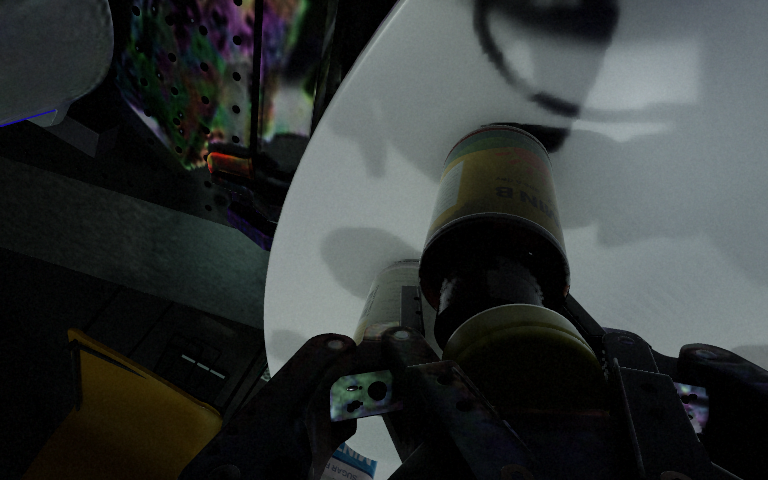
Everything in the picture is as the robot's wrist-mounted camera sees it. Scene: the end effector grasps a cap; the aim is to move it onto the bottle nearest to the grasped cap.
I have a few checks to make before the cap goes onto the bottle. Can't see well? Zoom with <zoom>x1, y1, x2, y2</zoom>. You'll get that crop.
<zoom>400, 210, 670, 480</zoom>
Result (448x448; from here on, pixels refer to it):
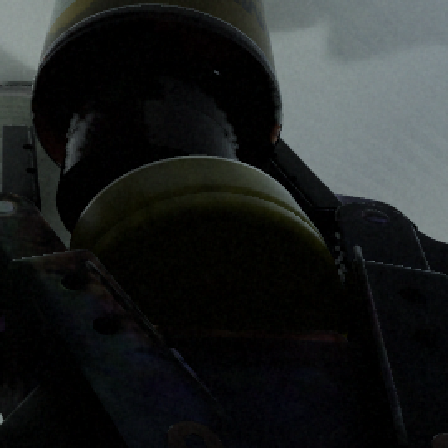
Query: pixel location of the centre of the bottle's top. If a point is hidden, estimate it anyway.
(146, 210)
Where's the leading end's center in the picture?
(186, 256)
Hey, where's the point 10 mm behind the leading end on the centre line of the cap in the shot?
(201, 299)
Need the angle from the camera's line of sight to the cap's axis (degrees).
41
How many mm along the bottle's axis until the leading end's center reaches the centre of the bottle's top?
8.1 mm
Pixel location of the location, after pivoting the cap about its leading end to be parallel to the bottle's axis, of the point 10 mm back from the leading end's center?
(186, 308)
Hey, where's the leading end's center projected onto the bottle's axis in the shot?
(145, 247)
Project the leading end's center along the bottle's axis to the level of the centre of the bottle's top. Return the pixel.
(185, 219)
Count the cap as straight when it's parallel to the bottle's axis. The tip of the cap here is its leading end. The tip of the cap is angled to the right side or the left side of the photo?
It is angled to the left side.
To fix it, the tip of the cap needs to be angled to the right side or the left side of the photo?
It needs to be angled to the right side.
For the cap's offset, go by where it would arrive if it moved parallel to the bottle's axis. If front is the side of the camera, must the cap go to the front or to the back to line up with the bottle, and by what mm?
To the front, 1.6 mm.
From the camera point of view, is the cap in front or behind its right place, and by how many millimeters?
Behind, 1.6 mm
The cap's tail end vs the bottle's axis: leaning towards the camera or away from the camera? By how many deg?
12 degrees towards
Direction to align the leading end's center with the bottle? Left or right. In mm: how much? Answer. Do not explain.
6.7 mm left
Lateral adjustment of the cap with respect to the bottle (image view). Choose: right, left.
Left
